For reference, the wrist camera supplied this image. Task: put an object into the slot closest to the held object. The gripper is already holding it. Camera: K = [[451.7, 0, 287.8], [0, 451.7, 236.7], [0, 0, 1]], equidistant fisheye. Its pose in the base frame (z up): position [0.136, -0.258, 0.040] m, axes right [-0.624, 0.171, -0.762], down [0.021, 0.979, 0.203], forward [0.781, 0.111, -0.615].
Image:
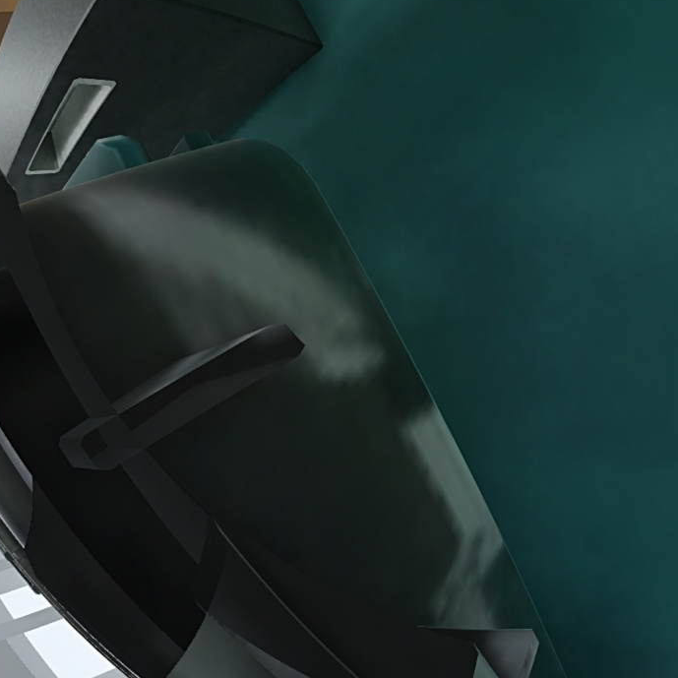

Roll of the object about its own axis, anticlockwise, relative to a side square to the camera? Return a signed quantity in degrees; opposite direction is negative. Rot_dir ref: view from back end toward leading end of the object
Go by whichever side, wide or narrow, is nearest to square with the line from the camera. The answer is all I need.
-33
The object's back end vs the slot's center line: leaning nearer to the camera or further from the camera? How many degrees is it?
6 degrees further
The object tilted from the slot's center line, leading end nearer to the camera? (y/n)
yes
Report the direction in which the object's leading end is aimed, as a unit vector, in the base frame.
[0.29, -0.94, 0.20]
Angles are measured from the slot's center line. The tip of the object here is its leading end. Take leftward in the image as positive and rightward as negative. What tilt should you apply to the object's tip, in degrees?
-10°
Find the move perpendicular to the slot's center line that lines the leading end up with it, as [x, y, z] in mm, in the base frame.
[6.5, 2.4, 0.5]
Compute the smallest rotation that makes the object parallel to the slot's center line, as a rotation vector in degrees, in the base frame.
[11, 4, 3]
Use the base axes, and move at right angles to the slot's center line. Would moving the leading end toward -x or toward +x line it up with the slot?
+x
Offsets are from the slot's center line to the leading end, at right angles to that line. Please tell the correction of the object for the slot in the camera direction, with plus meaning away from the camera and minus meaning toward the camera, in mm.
+6.6 mm
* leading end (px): (85, 169)
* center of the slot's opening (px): (64, 132)
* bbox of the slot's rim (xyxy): [27, 83, 112, 171]
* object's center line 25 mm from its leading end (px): (148, 292)
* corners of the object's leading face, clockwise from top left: (98, 135), (127, 129), (76, 195), (51, 203)
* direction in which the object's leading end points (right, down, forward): [-0.49, -0.87, 0.00]
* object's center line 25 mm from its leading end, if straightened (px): (125, 301)
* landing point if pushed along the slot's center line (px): (72, 112)
